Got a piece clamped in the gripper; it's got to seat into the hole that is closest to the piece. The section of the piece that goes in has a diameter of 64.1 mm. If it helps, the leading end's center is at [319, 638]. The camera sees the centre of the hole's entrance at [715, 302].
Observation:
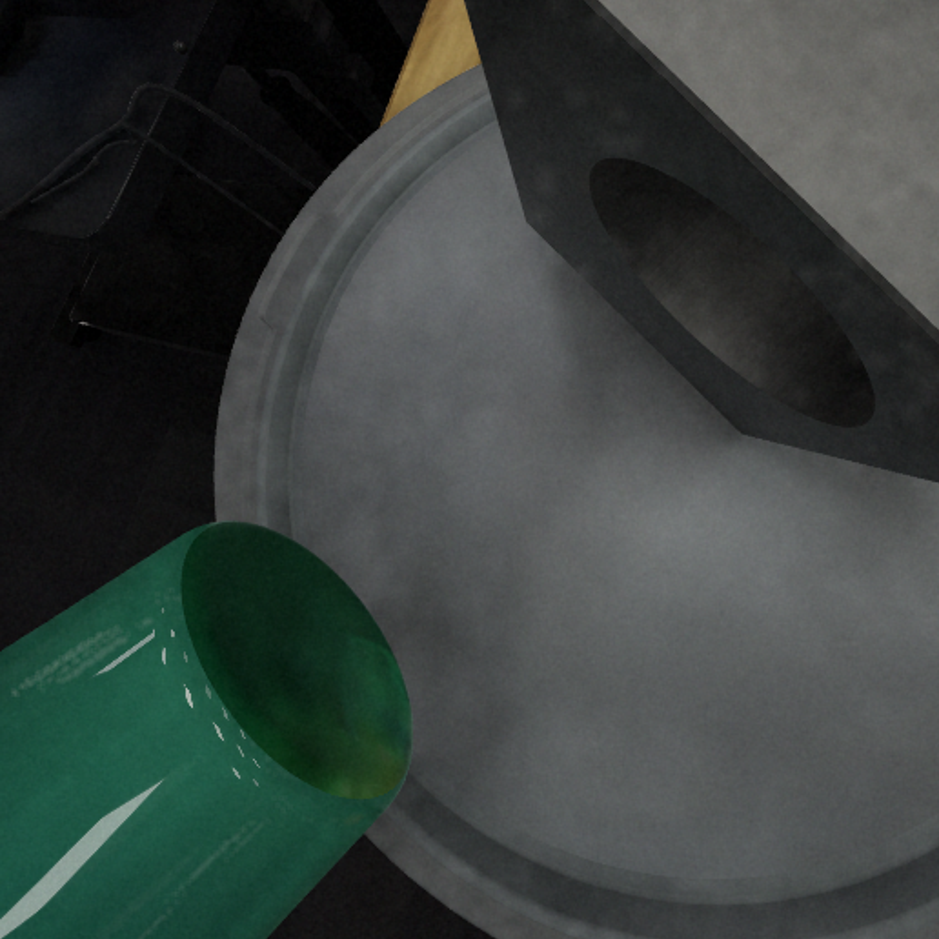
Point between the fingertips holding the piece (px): [118, 819]
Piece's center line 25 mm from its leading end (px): [199, 738]
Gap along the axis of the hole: 94.1 mm
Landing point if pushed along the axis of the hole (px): [682, 272]
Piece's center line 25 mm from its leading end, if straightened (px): [218, 741]

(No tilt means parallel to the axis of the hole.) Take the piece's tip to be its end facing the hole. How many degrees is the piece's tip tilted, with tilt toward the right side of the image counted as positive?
6°

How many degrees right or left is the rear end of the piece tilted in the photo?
6° left.

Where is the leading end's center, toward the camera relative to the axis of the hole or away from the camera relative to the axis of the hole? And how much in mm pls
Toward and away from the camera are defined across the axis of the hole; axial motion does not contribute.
0.7 mm away

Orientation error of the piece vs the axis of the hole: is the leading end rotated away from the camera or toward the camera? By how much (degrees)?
6° away

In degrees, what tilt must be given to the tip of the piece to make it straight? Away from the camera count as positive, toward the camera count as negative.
-6°
